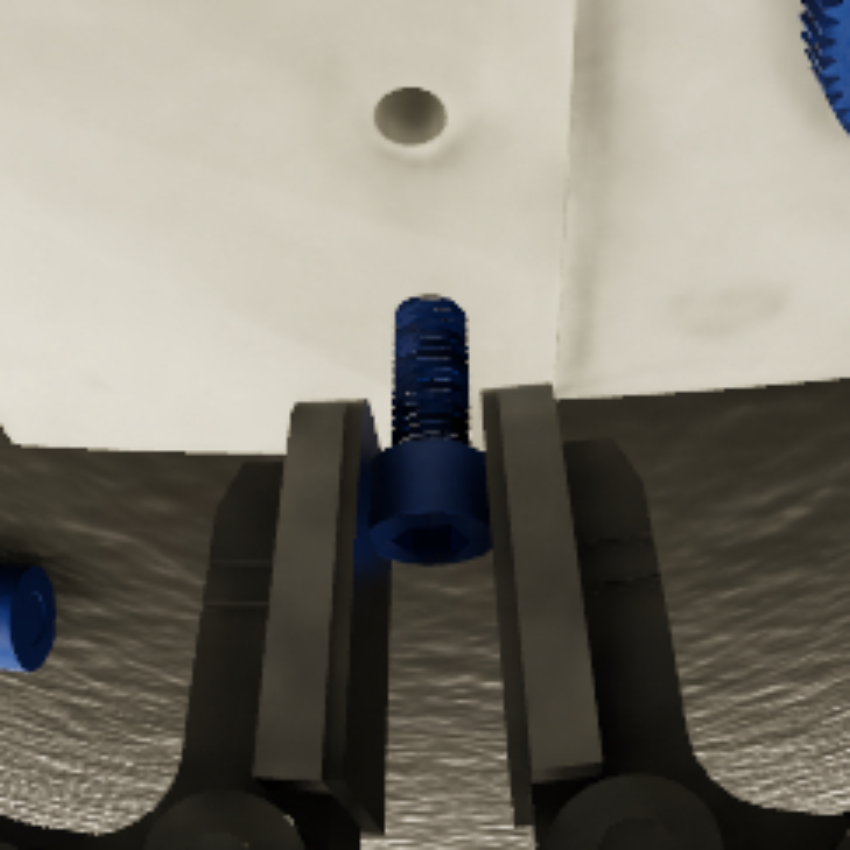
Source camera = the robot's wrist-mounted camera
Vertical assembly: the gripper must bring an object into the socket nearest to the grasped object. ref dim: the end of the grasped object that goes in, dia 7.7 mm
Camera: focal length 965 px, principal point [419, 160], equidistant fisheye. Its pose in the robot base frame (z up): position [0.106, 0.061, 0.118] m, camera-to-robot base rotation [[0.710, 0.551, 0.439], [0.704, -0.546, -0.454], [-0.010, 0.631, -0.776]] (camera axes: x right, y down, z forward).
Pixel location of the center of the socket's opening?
[410, 118]
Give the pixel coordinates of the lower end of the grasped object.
[430, 315]
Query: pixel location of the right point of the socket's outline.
[446, 118]
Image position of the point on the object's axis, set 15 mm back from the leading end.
[431, 435]
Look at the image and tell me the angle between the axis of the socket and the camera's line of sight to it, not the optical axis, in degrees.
37
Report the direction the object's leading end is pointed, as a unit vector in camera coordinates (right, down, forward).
[0.00, -0.68, 0.73]
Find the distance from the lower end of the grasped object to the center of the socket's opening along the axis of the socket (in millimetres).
29
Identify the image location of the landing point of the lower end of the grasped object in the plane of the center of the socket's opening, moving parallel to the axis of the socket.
[430, 148]
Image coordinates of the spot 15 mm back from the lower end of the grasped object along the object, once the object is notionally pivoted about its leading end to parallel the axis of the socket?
[430, 430]
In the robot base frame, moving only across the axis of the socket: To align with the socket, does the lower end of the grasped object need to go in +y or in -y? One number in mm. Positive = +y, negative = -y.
+2
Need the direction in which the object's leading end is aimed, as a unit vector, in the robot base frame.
[-0.05, 0.04, -1.00]
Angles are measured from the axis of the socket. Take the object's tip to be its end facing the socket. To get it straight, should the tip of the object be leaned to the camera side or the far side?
Lean it 4° to the far side.
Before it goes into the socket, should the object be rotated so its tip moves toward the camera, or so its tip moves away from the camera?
It should be rotated so its tip moves away from the camera.
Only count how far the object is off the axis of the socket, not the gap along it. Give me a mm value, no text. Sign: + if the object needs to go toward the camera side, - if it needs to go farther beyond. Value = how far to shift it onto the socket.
5
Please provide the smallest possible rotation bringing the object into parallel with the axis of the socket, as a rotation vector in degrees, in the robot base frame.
[-2, -3, 0]
